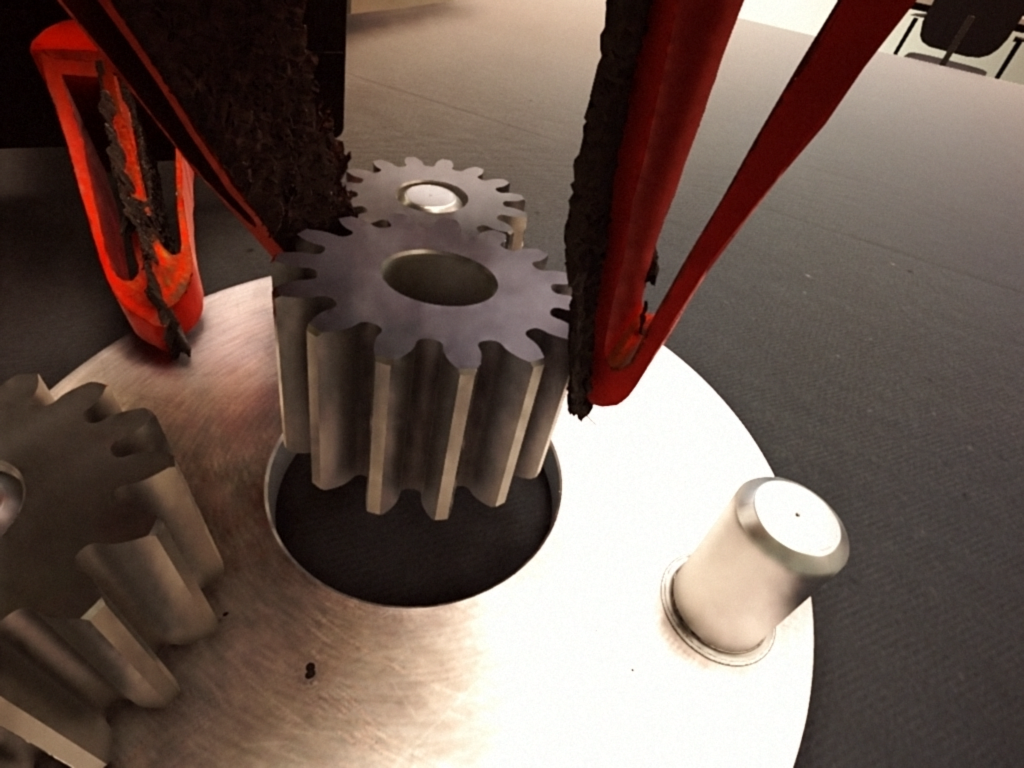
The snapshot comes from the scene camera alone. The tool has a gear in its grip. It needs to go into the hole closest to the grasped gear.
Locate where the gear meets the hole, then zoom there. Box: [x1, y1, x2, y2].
[160, 178, 750, 768]
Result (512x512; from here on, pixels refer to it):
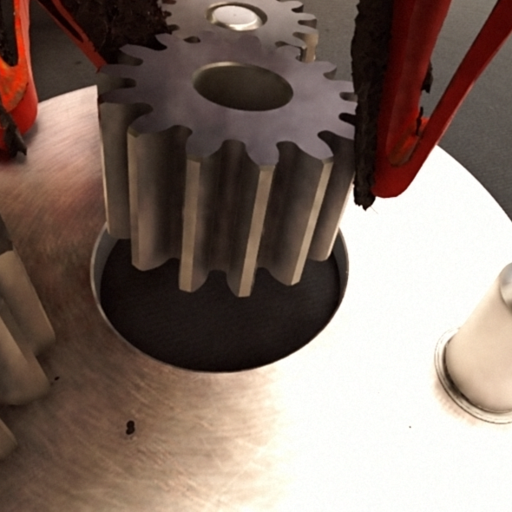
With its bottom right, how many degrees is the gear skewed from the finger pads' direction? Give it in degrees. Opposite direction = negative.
0
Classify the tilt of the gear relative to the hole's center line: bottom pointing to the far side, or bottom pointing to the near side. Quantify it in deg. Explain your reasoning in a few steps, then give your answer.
Bottom at [227, 205]
20 mm back along its center line: [239, 114]
If it were straight, that would be at [230, 120]
The difference has a component of 7.1 px to the far side
At about 3.73 px/mm, that's 7.1 / 3.73 = 1.9 mm
Its rear end leans asin(1.9 / 20) = 5° that way, so its bottom points to the near side
Answer: near side, 5°
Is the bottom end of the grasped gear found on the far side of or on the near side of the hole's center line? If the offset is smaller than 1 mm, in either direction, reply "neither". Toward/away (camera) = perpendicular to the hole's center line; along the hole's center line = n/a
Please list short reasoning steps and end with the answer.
Bottom at [227, 205], hole at [226, 249]
Gap along the axis ≈ 12.8 mm
Pushed straight in, it lands at [226, 248]
Its miss has a component of 1.0 px to the far side
Scale that way ≈ 3.88 px/mm
Offset = 1.0 / 3.88 = 0.3 mm
Answer: neither
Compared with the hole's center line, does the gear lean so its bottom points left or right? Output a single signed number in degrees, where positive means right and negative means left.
-4
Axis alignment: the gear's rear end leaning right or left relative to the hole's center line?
right
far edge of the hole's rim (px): [228, 166]
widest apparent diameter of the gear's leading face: 232 px
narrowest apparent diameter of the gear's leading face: 154 px
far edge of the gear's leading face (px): [229, 142]
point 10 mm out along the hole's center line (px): [227, 216]
